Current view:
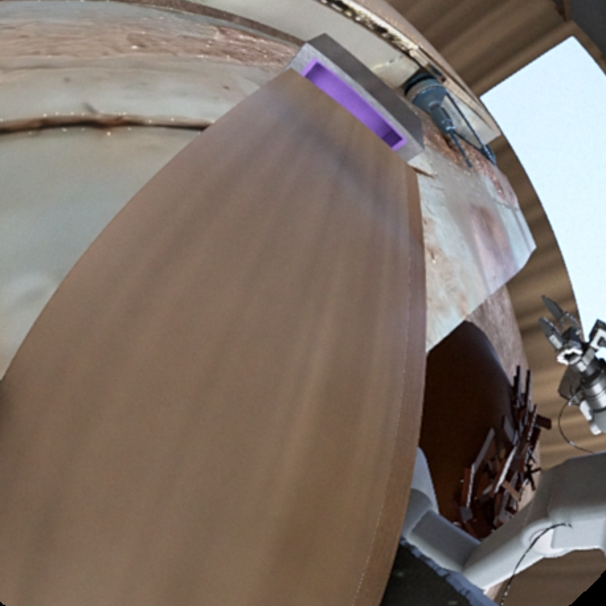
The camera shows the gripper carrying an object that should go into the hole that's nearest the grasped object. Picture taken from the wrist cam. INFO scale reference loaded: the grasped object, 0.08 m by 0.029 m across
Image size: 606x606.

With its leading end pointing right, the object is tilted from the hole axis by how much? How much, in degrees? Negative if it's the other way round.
-2
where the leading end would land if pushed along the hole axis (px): [357, 96]
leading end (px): [340, 138]
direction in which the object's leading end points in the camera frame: [0.27, -0.75, 0.60]
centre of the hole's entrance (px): [348, 112]
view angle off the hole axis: 23°
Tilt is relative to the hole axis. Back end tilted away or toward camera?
toward
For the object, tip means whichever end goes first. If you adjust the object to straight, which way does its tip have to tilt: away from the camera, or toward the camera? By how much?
Toward the camera, 4 degrees
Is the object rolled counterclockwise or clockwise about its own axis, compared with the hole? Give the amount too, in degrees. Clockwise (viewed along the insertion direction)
2° counterclockwise
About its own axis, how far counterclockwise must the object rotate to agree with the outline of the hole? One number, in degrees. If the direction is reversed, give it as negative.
-2
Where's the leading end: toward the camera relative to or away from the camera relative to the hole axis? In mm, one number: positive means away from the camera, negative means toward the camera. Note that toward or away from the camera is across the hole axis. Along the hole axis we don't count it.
-14.2
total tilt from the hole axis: 4°
